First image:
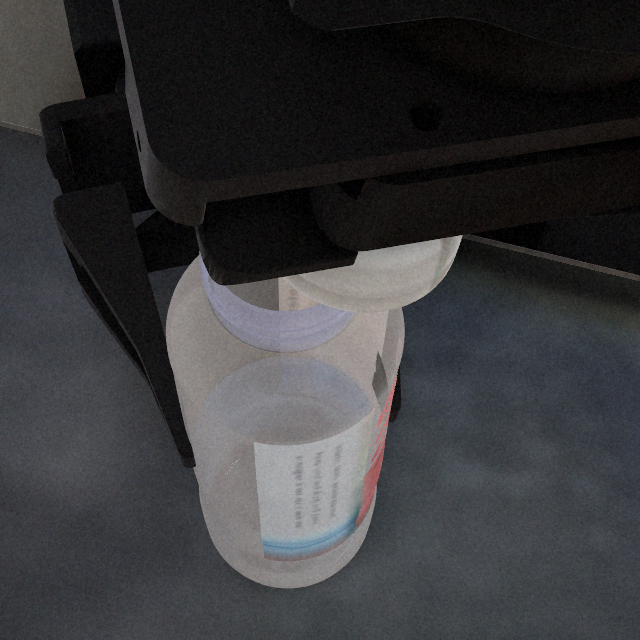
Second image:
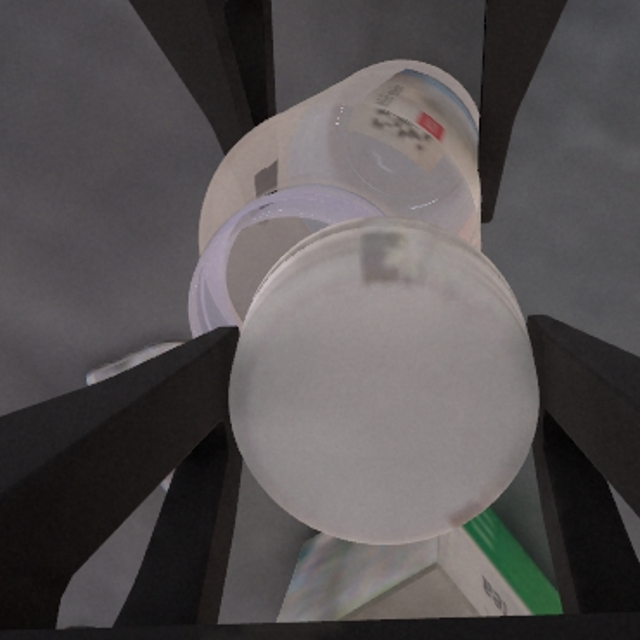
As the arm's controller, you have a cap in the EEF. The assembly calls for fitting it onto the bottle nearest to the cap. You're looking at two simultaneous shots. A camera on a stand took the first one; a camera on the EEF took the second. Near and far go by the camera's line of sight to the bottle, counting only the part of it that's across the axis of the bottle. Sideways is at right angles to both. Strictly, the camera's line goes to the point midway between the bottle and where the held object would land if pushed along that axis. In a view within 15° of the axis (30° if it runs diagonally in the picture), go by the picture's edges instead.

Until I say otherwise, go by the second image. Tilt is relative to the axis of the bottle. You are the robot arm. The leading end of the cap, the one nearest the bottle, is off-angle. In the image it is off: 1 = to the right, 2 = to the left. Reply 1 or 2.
2
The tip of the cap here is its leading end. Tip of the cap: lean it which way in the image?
Right
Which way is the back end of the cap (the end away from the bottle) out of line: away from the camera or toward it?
Toward it
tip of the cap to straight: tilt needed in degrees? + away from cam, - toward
-3°
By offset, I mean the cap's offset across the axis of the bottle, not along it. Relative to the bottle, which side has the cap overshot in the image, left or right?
Right
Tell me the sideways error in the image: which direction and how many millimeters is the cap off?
Right, 15 mm
